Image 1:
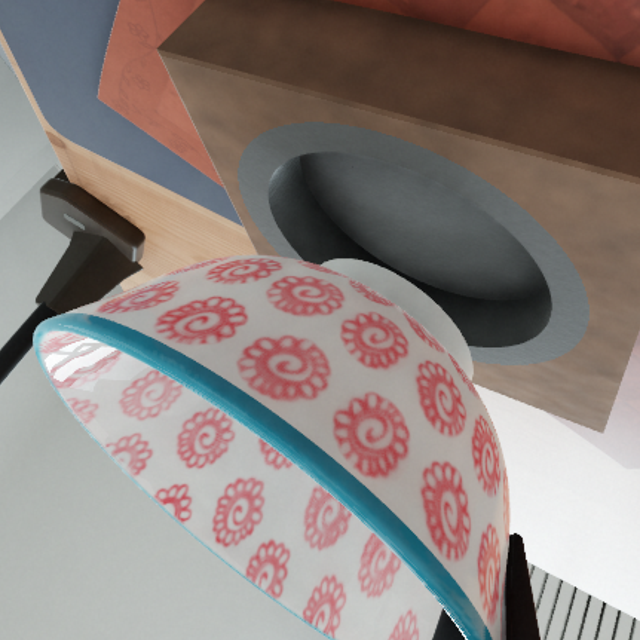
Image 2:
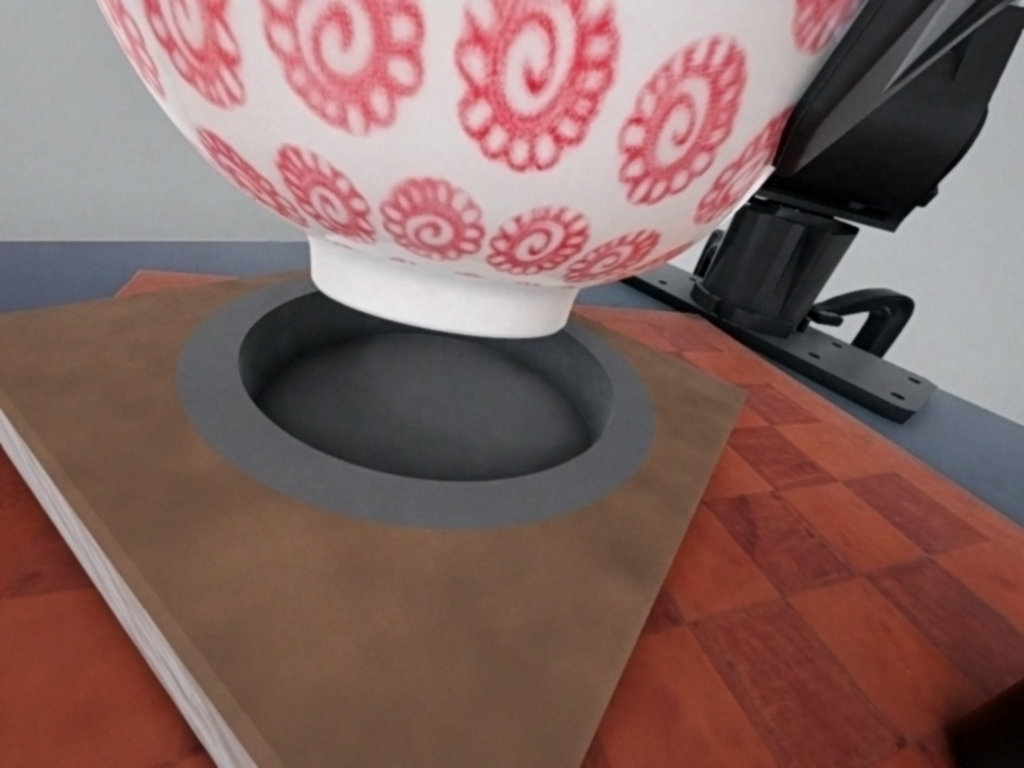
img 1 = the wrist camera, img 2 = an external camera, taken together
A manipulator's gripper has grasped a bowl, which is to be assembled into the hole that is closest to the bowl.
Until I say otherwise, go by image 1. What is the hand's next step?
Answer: Swing the bowl's back end 9 degrees right and 6 degrees away from the camera, pivoting on its leading end. Shift the bowl 5.5 mm left and 5.1 mm towards the camera. Then push it straight in.

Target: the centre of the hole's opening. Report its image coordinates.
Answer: [403, 261]

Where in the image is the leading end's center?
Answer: [391, 327]

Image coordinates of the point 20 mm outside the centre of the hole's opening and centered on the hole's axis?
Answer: [370, 322]

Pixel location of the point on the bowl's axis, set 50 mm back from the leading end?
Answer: [269, 490]

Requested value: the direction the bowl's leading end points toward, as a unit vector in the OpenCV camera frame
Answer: [0.50, -0.59, 0.63]

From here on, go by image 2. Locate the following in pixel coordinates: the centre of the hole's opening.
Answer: [444, 352]

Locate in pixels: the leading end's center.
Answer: [445, 299]

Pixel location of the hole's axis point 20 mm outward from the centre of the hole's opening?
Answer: [456, 272]

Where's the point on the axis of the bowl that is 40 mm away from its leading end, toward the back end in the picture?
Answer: [481, 74]

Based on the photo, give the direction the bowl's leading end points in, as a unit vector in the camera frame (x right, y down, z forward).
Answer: [-0.21, 0.91, 0.35]

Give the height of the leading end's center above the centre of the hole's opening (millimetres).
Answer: 16.4 mm

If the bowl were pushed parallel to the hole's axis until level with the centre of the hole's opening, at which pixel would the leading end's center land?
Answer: [435, 367]

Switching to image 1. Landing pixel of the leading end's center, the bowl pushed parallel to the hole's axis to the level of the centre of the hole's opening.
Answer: [416, 277]
